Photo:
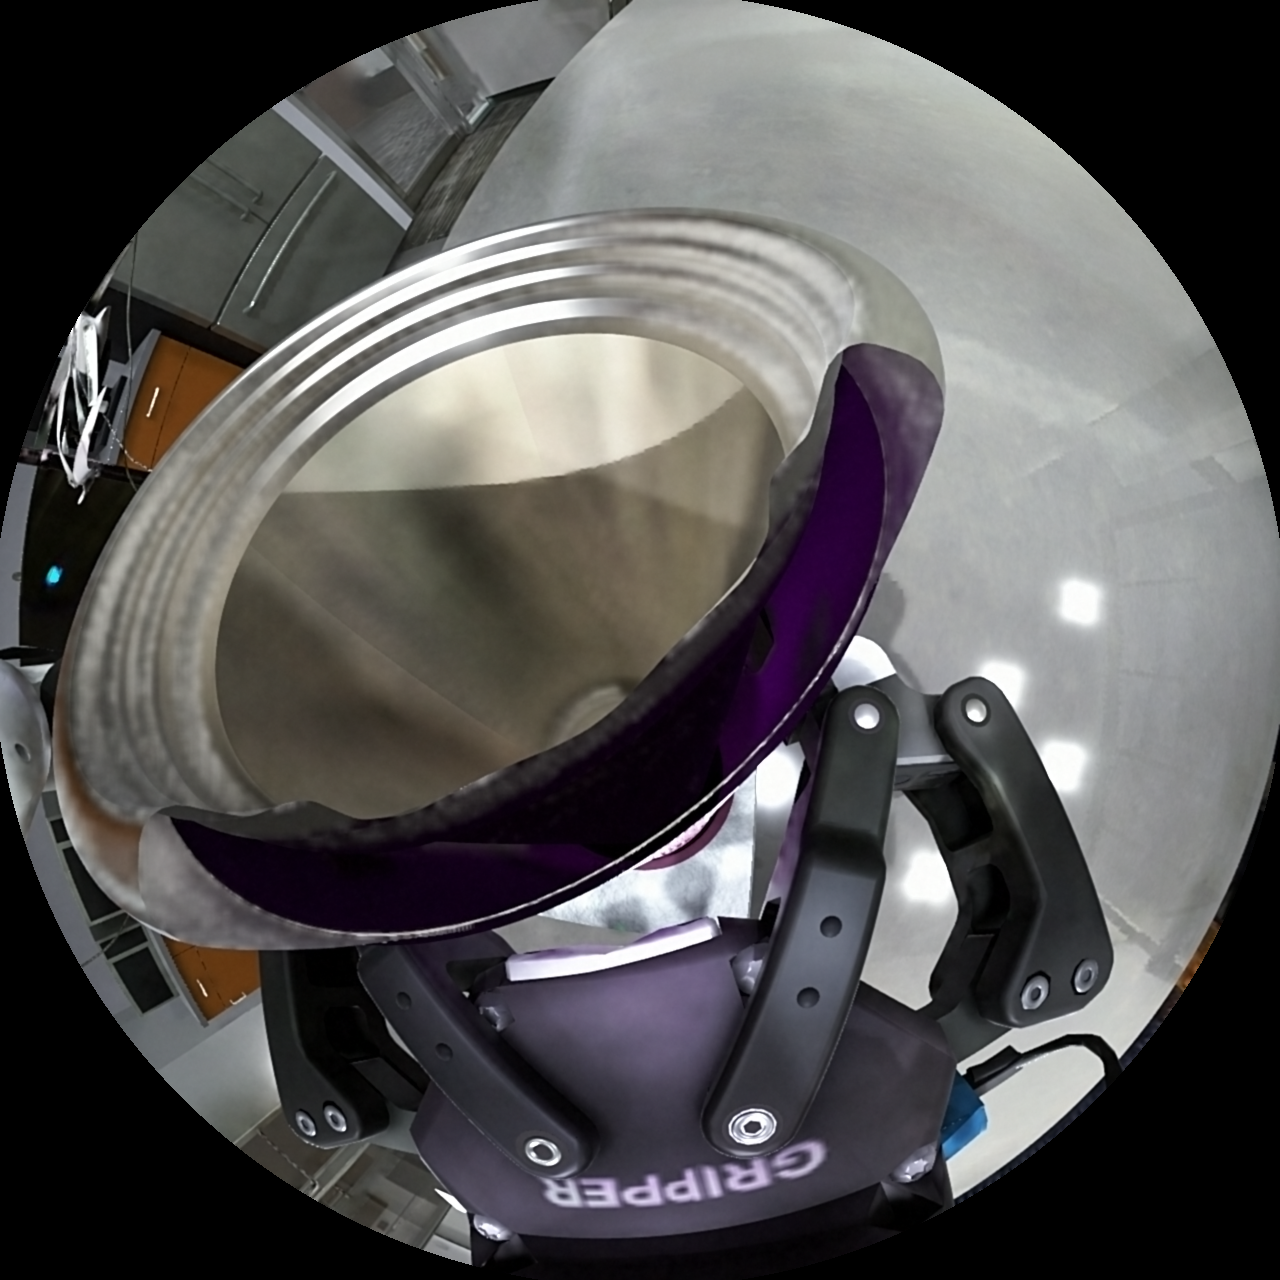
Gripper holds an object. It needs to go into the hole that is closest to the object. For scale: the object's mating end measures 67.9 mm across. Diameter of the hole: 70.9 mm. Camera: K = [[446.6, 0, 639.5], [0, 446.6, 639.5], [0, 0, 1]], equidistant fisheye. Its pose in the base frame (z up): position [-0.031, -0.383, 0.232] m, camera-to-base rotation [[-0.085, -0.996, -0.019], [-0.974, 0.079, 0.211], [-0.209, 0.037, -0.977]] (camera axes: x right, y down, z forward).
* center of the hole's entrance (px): [643, 780]
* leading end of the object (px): [632, 772]
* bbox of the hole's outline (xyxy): [568, 703, 725, 860]
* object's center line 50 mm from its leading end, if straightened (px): [584, 738]
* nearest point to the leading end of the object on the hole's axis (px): [625, 767]
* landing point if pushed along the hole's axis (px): [649, 783]

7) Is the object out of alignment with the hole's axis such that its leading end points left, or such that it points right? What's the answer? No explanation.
left

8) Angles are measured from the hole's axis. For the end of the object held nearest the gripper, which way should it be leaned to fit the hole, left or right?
left

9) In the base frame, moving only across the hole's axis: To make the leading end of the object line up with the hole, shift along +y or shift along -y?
+y

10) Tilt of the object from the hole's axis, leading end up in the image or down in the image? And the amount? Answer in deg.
down, 1°

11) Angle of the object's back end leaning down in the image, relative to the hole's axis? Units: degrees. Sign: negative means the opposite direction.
-1

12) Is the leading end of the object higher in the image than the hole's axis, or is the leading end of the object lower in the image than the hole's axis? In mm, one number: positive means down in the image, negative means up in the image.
1.9

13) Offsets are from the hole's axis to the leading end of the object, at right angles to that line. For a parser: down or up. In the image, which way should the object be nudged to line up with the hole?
up

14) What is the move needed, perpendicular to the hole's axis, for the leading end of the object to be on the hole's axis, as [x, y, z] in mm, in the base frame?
[1.6, 2.7, -0.9]

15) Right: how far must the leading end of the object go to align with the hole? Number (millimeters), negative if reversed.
-2.7

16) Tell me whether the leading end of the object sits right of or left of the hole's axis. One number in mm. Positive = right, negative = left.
2.7

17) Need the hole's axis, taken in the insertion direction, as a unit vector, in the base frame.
[-0.49, -0.02, -0.87]

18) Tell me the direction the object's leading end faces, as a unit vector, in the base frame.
[-0.50, 0.09, -0.86]
